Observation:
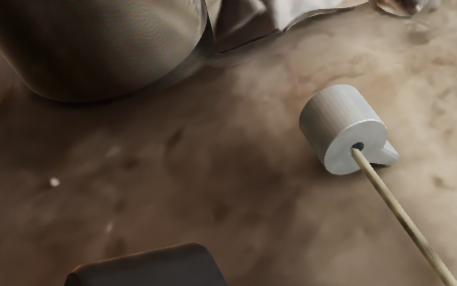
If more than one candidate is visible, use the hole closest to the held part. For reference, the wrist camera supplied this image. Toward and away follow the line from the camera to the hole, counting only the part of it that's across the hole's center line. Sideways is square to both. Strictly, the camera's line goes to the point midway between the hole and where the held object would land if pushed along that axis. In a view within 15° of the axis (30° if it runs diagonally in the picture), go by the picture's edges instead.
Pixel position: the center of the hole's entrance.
[356, 148]
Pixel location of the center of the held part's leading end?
[351, 148]
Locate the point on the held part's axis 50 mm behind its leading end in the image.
[420, 242]
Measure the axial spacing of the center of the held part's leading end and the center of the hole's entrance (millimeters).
2.8 mm
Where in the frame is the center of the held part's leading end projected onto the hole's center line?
[359, 153]
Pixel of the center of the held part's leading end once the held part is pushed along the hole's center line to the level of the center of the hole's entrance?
[348, 143]
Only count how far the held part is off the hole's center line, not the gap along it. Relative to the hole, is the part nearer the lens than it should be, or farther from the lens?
Nearer
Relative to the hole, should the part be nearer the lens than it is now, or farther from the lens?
Farther
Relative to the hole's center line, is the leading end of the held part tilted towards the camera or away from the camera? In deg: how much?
0°
